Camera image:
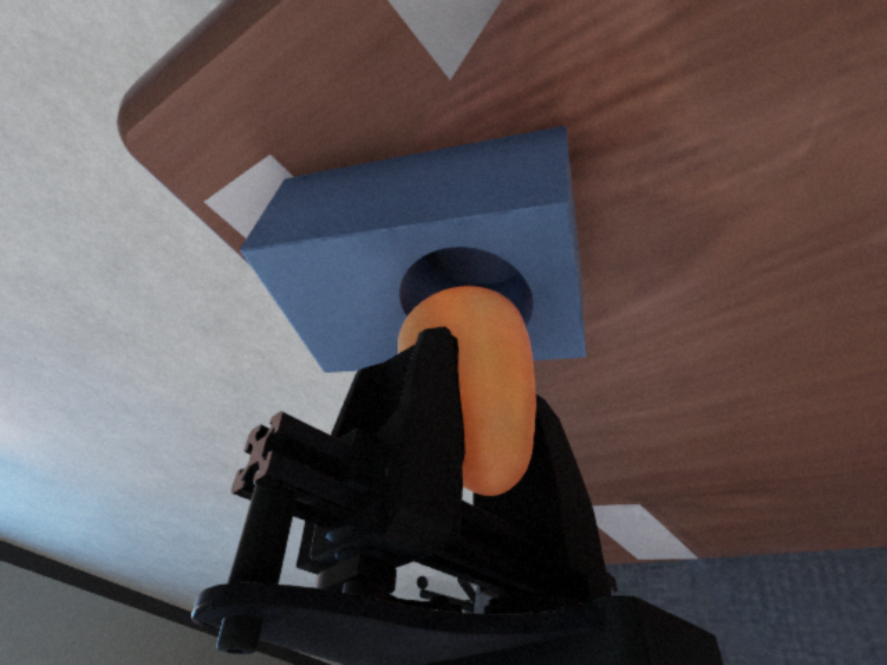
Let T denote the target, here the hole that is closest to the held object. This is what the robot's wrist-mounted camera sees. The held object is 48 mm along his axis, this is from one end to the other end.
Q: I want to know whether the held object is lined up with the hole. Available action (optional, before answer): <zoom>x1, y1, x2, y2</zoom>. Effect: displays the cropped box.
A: <zoom>300, 160, 690, 550</zoom>
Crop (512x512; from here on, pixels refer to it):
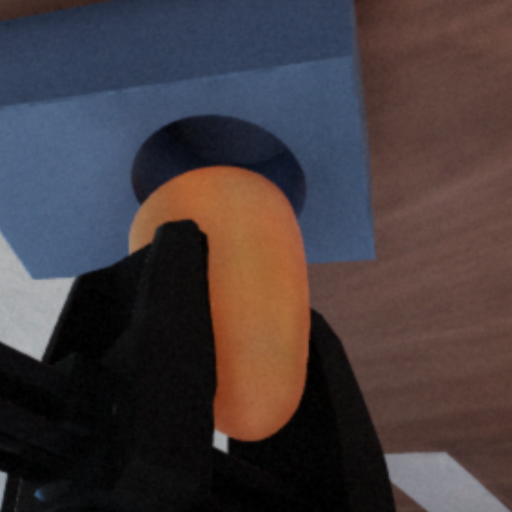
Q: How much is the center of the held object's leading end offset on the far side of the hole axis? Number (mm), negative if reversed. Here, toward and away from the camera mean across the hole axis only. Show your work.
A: Leading end at (212, 233), hole at (218, 186)
Gap along the axis ≈ 9.3 mm
Pushed straight in, it lands at (217, 202)
Its miss has a component of 15.5 px further from the camera
Scale that way ≈ 3.22 px/mm
Offset = 15.5 / 3.22 = 4.8 mm
So: 4.8
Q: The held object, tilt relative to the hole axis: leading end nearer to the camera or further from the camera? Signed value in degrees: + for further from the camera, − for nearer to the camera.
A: 8
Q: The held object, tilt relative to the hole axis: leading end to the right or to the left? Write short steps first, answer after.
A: Leading end at (212, 233)
30 mm back along its center line: (237, 345)
If it were straight, that would be at (192, 356)
The difference has a component of 41.4 px to the right
At about 5.58 px/mm, that's 41.4 / 5.58 = 7.4 mm
Its rear end leans asin(7.4 / 30) = 14° that way, so its leading end points to the left
So: Left
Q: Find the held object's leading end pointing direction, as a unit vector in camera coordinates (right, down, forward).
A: [-0.12, -0.65, 0.75]
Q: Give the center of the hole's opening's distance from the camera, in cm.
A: 14.6 cm
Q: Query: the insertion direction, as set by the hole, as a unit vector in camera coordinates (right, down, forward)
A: [0.14, -0.74, 0.66]
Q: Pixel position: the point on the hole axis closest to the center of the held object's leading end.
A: (213, 218)
